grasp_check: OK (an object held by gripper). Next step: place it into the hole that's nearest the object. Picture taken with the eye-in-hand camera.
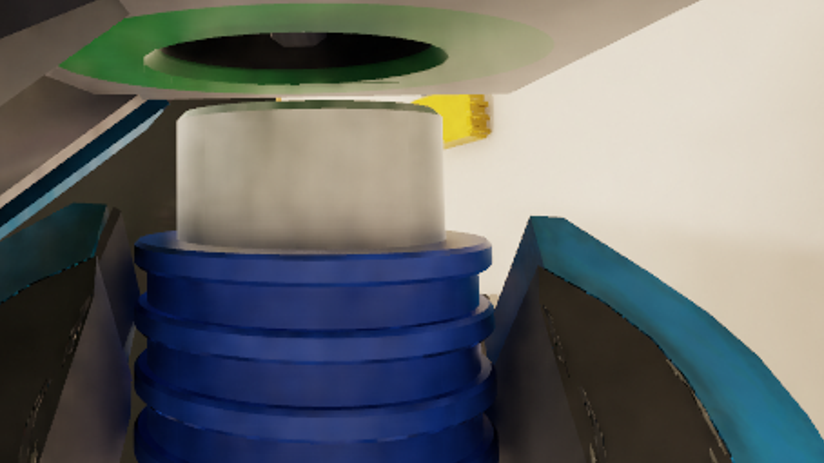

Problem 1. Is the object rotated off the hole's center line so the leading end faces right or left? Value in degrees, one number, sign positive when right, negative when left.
0
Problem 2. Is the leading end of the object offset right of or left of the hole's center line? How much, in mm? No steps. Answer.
Right, 1.7 mm
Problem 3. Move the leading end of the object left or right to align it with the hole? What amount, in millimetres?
Left, 1.7 mm
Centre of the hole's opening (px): (292, 62)
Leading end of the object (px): (307, 113)
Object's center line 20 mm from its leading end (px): (309, 277)
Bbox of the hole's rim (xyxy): [148, 31, 437, 82]
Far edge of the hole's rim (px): (293, 82)
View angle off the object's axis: 85°
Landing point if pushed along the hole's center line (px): (306, 64)
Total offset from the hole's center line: 2.5 mm
